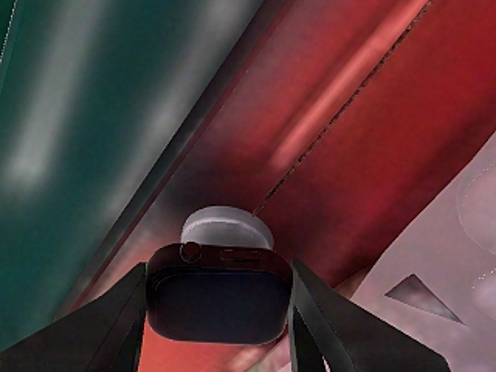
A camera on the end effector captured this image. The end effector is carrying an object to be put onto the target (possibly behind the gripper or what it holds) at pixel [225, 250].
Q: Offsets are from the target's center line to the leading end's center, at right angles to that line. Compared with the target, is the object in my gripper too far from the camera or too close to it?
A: It's too far from the camera.

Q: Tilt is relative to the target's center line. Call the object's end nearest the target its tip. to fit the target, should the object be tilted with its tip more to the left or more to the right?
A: right

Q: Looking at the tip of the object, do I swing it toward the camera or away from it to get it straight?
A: Toward
